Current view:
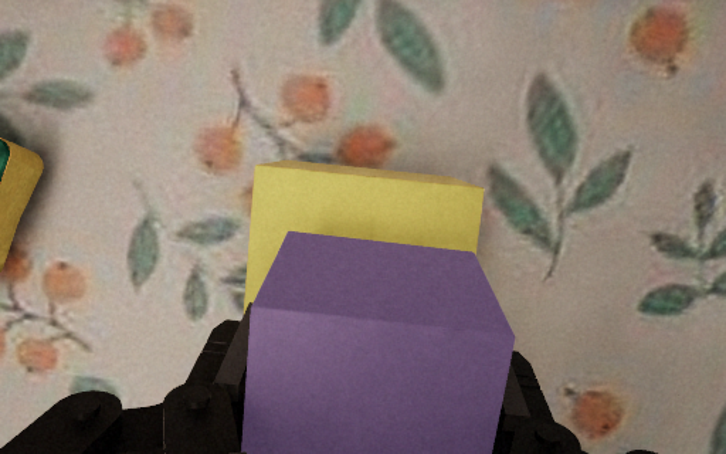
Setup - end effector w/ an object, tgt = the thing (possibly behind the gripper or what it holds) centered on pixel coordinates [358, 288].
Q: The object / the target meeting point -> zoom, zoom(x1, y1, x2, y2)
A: zoom(150, 34, 570, 454)
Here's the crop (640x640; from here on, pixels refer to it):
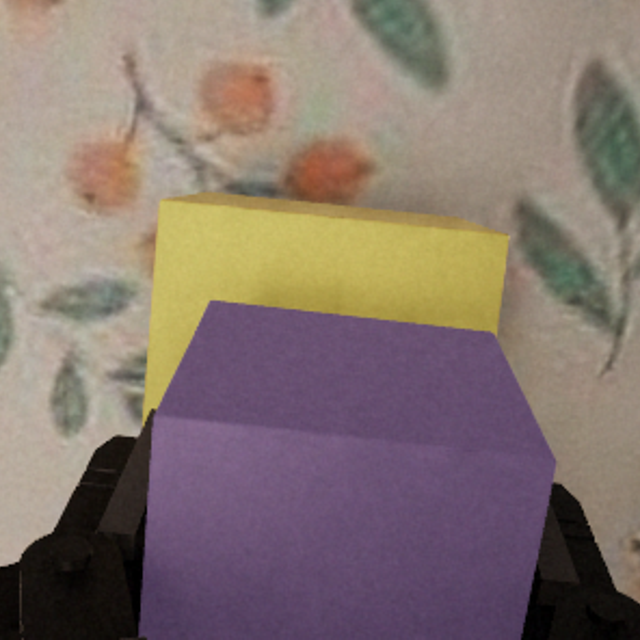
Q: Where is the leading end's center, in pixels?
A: (335, 445)
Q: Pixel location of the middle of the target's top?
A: (317, 388)
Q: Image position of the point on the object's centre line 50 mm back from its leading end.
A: (332, 613)
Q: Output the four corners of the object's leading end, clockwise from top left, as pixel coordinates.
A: (209, 298), (494, 331), (451, 580), (188, 551)
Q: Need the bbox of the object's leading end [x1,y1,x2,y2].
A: [188, 298, 494, 580]
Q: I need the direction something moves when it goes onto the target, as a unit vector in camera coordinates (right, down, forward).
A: [0.00, -0.13, 0.99]
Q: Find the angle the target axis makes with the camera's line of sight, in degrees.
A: 13 degrees
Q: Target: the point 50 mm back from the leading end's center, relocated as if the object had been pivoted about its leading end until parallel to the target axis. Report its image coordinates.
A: (340, 559)
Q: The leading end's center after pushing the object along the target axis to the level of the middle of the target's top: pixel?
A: (334, 416)
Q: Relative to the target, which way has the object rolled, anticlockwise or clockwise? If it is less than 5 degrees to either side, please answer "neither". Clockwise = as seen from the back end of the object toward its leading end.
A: neither
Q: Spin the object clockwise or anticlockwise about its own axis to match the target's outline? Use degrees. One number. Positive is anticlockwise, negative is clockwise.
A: 1
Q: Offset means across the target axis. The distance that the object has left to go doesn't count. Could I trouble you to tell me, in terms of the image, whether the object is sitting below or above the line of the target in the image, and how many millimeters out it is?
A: Below, 5.9 mm
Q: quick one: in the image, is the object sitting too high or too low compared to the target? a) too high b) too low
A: b
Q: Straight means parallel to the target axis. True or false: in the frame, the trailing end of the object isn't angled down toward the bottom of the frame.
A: False
